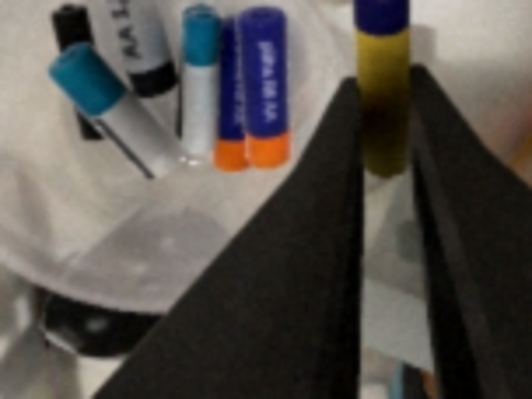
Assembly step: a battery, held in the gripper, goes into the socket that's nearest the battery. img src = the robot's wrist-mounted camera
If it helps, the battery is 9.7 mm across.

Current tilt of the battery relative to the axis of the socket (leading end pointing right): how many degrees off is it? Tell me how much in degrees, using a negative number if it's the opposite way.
0
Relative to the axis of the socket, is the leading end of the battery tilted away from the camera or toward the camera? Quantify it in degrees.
Toward, 4°
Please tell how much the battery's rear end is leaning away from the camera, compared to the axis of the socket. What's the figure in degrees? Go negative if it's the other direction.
4
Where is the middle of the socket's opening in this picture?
[415, 241]
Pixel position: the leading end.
[386, 161]
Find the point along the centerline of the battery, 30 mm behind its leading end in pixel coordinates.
[382, 39]
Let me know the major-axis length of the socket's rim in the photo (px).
48 px
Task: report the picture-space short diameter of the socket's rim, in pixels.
44 px
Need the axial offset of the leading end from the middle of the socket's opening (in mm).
28.1 mm
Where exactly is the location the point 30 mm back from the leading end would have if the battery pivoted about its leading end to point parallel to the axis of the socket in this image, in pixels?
[383, 46]
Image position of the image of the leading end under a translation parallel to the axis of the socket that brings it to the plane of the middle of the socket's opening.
[388, 242]
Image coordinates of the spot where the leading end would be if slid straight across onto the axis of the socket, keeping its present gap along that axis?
[417, 159]
